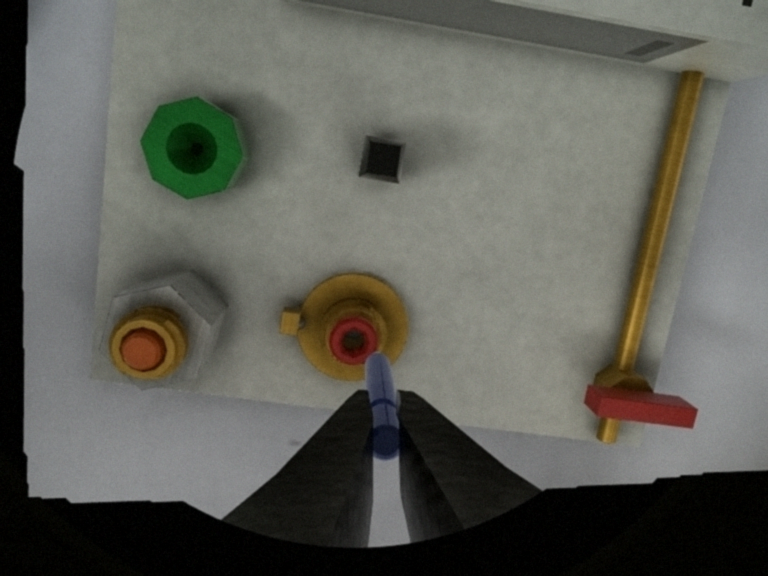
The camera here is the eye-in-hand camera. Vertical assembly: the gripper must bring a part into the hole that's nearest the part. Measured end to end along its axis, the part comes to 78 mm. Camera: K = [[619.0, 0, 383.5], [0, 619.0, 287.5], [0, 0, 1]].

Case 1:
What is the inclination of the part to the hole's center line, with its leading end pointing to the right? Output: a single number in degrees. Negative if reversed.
1

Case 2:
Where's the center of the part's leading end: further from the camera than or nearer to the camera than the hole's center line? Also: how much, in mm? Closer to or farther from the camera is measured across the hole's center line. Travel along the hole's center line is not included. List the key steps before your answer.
Leading end at (376, 356), hole at (353, 342)
Gap along the axis ≈ 25.6 mm
Pushed straight in, it lands at (373, 335)
Its miss has a component of 5.1 px nearer to the camera
Scale that way ≈ 2.64 px/mm
Offset = 5.1 / 2.64 = 1.9 mm
Final answer: nearer, 1.9 mm

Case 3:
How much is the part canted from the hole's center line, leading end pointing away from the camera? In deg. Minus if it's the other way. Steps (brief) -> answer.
Leading end at (376, 356)
50 mm back along its center line: (381, 403)
If it were straight, that would be at (387, 418)
The difference has a component of 15.3 px nearer to the camera
At about 3.83 px/mm, that's 15.3 / 3.83 = 4.0 mm
Its back end leans asin(4.0 / 50) = 5° that way, so its leading end points further from the camera
Final answer: 5
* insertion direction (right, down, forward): [-0.06, -0.20, 0.98]
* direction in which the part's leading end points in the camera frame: [-0.04, -0.12, 0.99]
